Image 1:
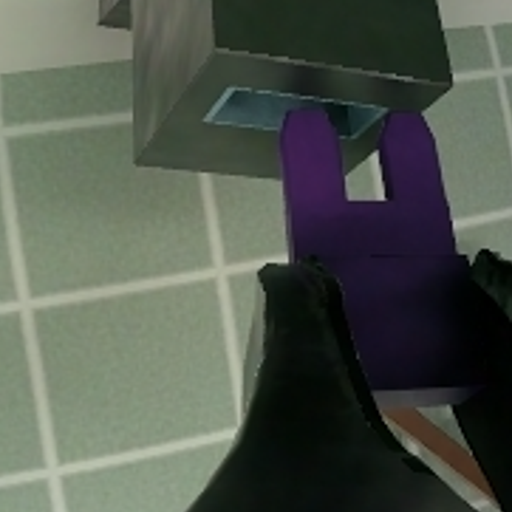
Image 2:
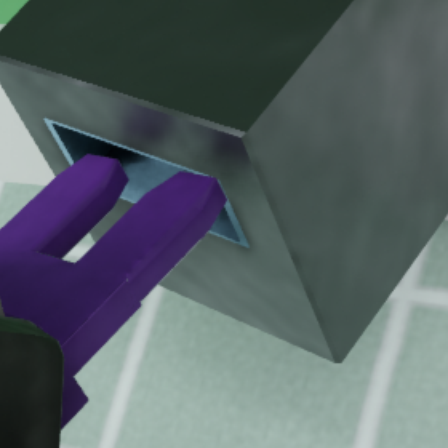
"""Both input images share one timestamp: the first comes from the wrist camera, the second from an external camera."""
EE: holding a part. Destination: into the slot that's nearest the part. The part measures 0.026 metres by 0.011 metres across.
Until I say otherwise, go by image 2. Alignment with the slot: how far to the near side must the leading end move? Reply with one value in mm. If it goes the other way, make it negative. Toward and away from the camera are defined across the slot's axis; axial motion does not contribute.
-9.7
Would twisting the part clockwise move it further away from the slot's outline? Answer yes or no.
No
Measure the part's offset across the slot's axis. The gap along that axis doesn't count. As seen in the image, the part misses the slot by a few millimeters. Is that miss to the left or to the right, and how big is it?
To the right, 0.7 mm
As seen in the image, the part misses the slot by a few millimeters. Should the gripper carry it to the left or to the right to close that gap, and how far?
To the left, 0.7 mm
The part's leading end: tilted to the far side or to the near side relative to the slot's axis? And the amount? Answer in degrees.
3.2° to the far side
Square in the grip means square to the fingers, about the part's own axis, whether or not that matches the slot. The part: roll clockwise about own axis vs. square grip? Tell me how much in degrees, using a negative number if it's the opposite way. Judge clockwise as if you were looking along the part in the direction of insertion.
-1.6
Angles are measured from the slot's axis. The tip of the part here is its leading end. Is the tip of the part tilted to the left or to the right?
The tip is tilted to the right.
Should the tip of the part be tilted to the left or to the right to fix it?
The tip should be tilted to the left.
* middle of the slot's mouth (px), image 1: [296, 114]
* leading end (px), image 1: [353, 114]
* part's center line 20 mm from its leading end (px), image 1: [370, 226]
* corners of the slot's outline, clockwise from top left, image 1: [235, 88], [382, 108], [350, 137], [210, 120]
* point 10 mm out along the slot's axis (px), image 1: [301, 170]
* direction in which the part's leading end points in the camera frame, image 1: [0.03, -0.86, 0.51]
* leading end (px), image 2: [156, 173]
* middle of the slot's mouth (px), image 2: [143, 180]
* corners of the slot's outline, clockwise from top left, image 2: [50, 122], [211, 179], [241, 242], [85, 182]
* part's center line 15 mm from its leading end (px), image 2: [69, 259]
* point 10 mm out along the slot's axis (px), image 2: [94, 239]
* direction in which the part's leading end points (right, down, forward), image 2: [0.66, -0.66, 0.36]
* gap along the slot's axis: 2.2 mm
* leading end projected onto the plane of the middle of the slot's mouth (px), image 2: [168, 159]
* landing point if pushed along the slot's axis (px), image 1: [352, 102]
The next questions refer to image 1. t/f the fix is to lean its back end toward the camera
false
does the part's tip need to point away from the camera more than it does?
no
